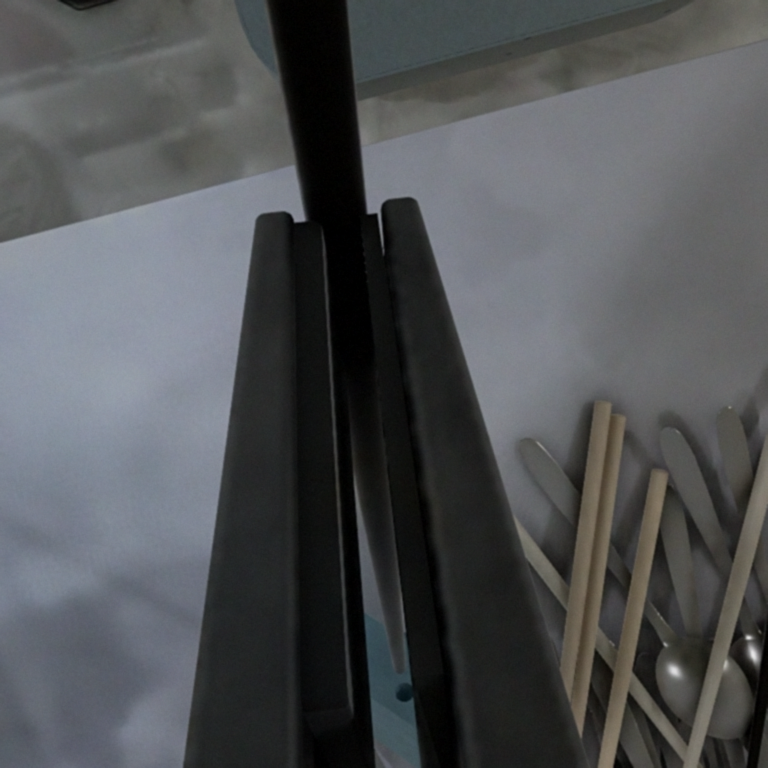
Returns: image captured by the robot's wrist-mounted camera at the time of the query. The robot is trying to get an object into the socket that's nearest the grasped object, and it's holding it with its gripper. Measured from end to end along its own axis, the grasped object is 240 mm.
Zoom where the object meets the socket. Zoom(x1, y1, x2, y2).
zoom(340, 620, 460, 740)
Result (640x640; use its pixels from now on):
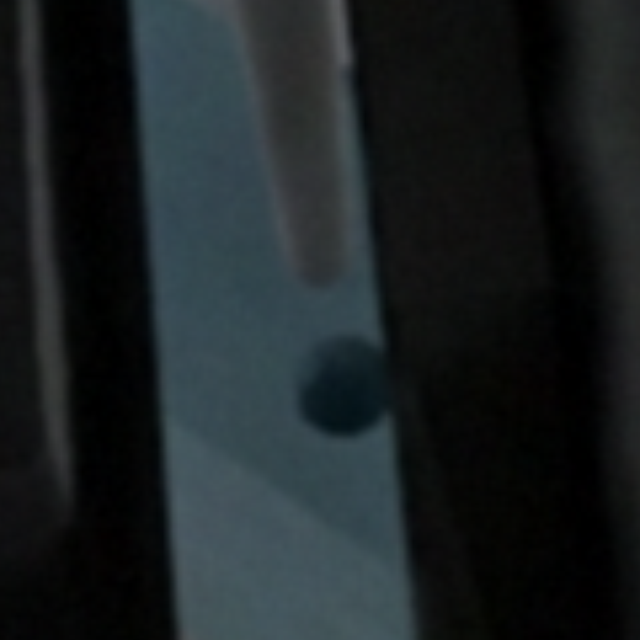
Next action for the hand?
Tilt the object's back end 13° farther from the camera, pivoting on its leading end. Then slide it straight in.
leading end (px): (320, 256)
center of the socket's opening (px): (343, 385)
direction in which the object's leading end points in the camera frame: [0.05, 0.57, 0.82]
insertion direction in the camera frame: [0.08, 0.75, 0.66]
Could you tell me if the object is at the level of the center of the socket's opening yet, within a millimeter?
no
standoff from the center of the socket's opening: 19 mm
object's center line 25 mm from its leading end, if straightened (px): (295, 63)
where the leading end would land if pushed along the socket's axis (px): (337, 387)
